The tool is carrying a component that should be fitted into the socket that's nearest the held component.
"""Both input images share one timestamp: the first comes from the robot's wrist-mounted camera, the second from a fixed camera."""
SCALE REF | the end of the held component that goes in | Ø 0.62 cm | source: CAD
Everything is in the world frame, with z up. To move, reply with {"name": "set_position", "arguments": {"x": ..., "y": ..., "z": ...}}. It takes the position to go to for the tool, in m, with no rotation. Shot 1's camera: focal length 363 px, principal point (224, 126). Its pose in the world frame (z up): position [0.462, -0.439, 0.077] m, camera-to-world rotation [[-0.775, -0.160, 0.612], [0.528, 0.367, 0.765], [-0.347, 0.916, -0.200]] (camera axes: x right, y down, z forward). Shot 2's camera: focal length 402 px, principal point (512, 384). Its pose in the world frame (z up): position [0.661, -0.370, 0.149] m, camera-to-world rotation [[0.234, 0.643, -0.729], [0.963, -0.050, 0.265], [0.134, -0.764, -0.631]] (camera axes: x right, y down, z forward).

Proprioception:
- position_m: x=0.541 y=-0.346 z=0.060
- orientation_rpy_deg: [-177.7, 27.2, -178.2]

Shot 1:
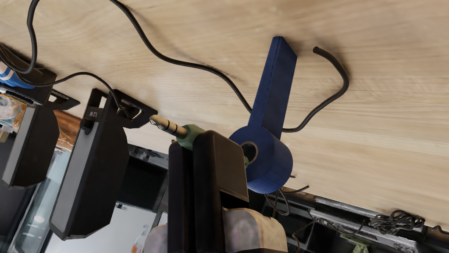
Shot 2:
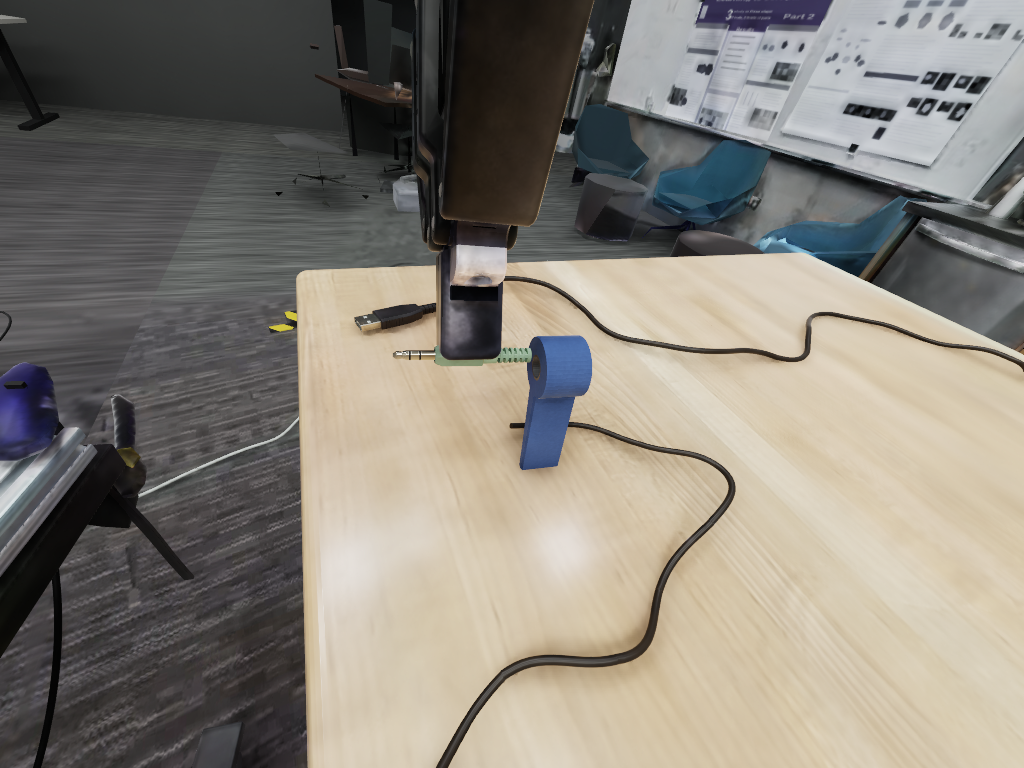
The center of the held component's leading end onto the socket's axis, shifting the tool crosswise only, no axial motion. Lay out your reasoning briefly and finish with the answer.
Now at x=0.541 y=-0.346 z=0.060
Move by x=0.002 y=0.000 z=-0.005
x: 0.541 + 0.002 = 0.543
y: -0.346 + 0.000 = -0.346
z: 0.060 - 0.005 = 0.055
Answer: {"name": "set_position", "arguments": {"x": 0.543, "y": -0.346, "z": 0.055}}
